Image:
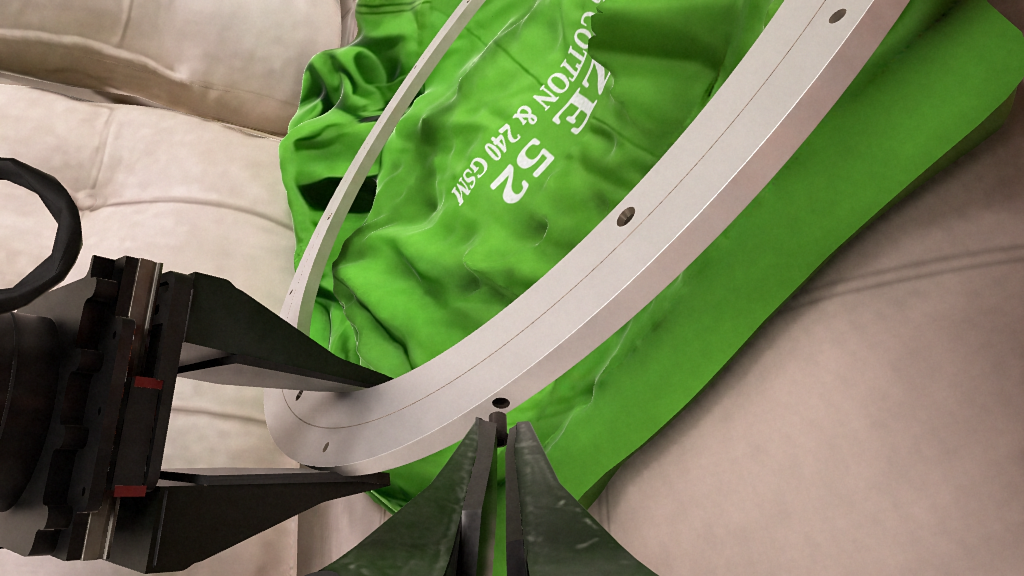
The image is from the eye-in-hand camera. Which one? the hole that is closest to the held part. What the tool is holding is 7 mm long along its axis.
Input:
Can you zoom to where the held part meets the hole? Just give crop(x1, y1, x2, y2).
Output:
crop(430, 330, 580, 480)
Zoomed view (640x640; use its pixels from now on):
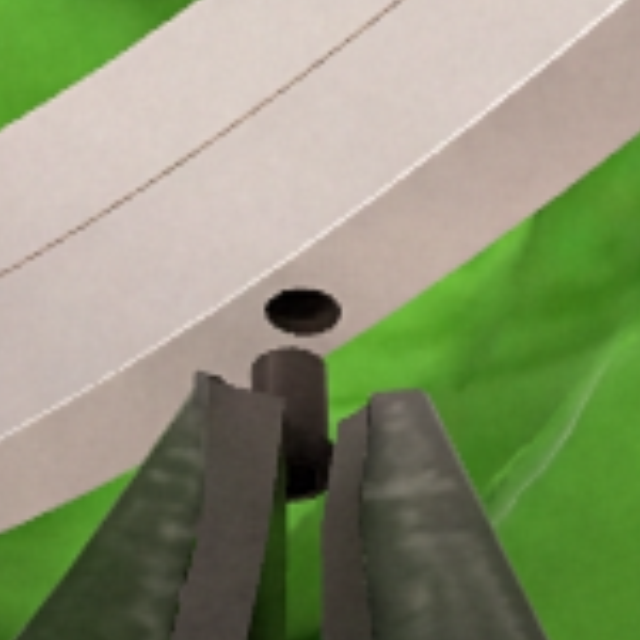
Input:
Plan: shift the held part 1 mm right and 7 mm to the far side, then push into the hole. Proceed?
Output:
No. Tilt the held part's back end 4° left, pivoting on its leading end. Then make that move, and slide it straight in.
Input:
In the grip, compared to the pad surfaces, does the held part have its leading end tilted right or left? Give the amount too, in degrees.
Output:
Left, 3°
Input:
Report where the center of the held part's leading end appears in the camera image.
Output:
(288, 371)
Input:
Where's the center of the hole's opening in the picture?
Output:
(303, 312)
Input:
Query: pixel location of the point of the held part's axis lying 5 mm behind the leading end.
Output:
(291, 447)
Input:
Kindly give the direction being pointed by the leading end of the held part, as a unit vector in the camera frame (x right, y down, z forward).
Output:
[-0.04, -0.66, 0.75]
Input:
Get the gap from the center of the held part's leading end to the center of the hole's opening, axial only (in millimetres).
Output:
9 mm
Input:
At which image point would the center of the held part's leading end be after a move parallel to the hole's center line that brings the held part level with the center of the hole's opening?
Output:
(294, 239)
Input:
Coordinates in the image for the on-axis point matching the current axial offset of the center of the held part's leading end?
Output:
(298, 443)
